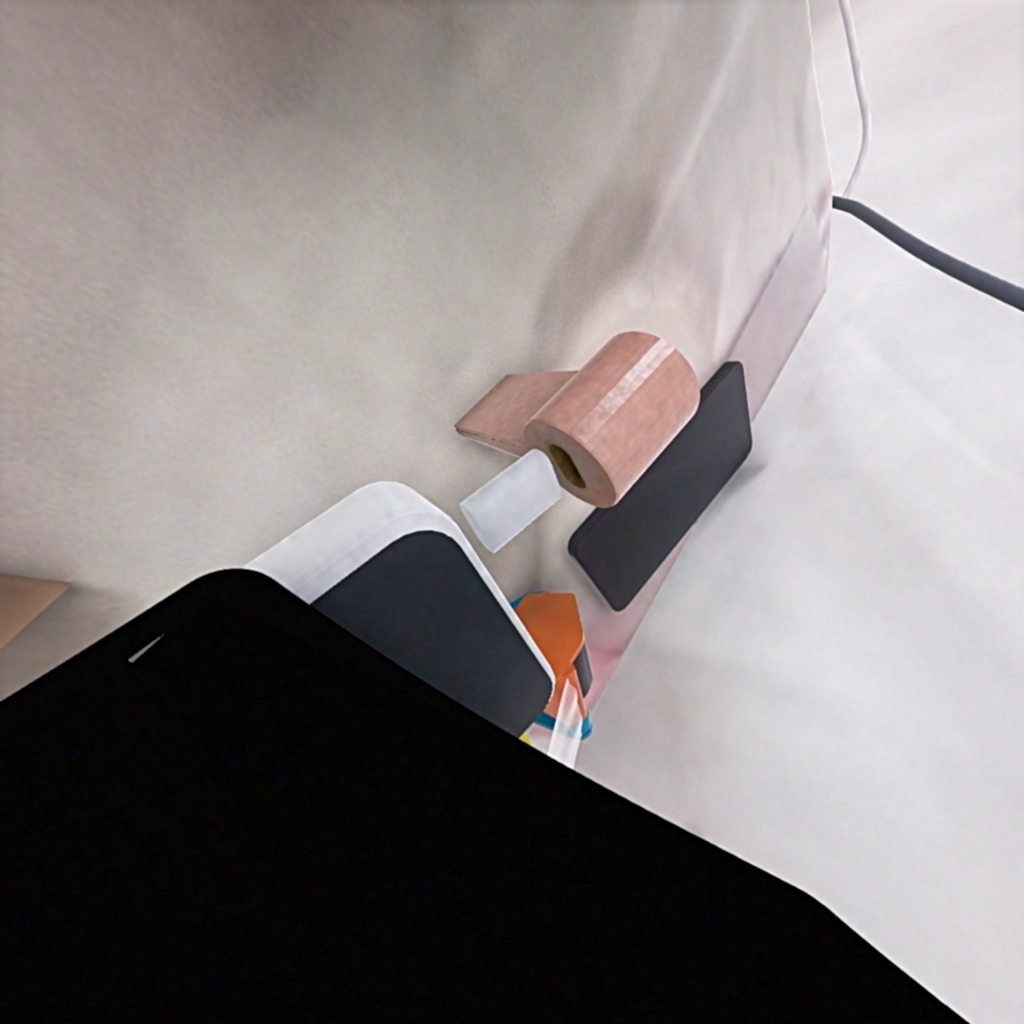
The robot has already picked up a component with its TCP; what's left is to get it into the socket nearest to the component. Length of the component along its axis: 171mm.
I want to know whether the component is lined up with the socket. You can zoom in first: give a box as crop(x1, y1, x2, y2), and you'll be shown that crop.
crop(330, 360, 630, 660)
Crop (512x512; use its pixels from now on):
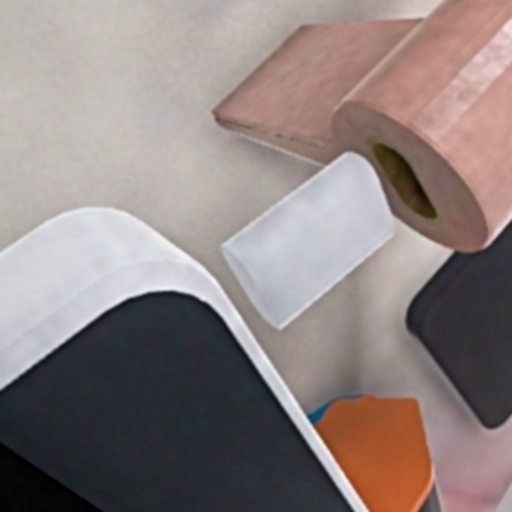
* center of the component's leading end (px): (370, 194)
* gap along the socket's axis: 4.9 mm
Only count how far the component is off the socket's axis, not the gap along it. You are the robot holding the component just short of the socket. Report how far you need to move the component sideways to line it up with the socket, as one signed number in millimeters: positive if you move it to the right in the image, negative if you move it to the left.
+2.4 mm
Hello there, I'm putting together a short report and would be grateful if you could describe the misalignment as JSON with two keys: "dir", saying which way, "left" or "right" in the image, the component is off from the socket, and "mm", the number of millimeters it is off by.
{"dir": "left", "mm": 2.4}
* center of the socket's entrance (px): (405, 182)
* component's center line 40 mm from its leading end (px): (135, 385)
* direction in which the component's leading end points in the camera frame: [0.74, -0.61, 0.30]
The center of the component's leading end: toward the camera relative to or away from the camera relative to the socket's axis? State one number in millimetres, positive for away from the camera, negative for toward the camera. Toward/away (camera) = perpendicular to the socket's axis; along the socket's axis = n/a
-0.3
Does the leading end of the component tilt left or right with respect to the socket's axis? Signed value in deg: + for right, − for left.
7
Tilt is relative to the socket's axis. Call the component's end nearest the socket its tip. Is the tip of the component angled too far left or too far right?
Too far right
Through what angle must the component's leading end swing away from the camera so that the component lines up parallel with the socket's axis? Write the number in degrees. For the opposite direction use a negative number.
-8
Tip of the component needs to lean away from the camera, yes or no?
No
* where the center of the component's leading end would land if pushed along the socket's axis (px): (392, 170)
